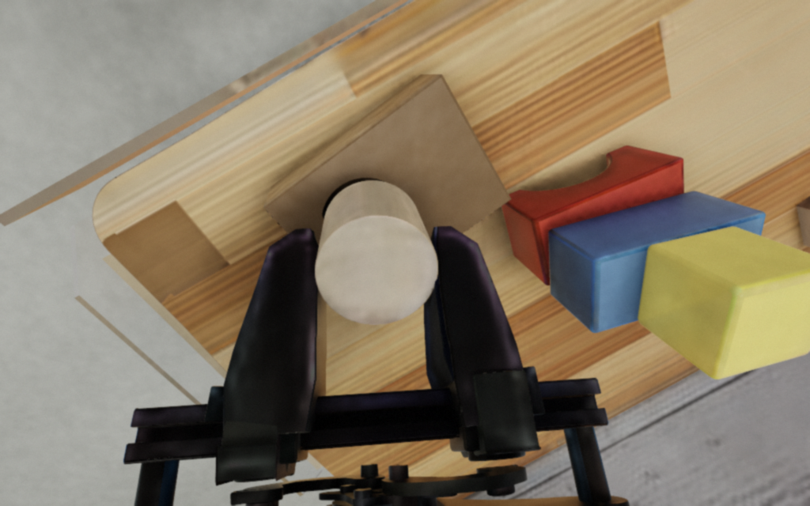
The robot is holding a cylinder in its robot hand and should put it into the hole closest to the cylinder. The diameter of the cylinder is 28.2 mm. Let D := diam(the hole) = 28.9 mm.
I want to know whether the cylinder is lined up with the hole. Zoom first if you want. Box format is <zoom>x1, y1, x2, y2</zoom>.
<zoom>270, 110, 450, 290</zoom>
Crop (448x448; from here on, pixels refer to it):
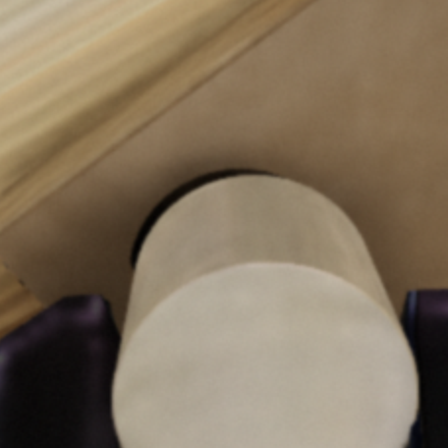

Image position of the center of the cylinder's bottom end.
(255, 290)

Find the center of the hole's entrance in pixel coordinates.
(239, 275)

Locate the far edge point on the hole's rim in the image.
(274, 366)

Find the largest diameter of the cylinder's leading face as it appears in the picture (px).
238 px

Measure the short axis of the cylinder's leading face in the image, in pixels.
221 px

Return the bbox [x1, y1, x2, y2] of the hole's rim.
[129, 169, 345, 373]

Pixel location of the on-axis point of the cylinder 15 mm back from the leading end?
(260, 342)

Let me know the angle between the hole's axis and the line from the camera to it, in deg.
20°

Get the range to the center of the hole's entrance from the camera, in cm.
13.4 cm

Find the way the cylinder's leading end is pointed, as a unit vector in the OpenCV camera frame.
[-0.11, -0.42, 0.90]

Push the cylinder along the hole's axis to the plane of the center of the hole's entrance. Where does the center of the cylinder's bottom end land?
(239, 251)

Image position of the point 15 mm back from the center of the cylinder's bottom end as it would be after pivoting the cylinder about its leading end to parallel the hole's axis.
(274, 338)

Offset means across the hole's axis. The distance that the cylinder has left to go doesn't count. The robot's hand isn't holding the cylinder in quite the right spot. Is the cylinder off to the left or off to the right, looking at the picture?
It's off to the right.

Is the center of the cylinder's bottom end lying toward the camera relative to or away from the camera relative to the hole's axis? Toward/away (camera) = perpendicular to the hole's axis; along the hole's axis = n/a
Toward

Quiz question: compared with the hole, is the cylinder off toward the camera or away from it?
Toward it
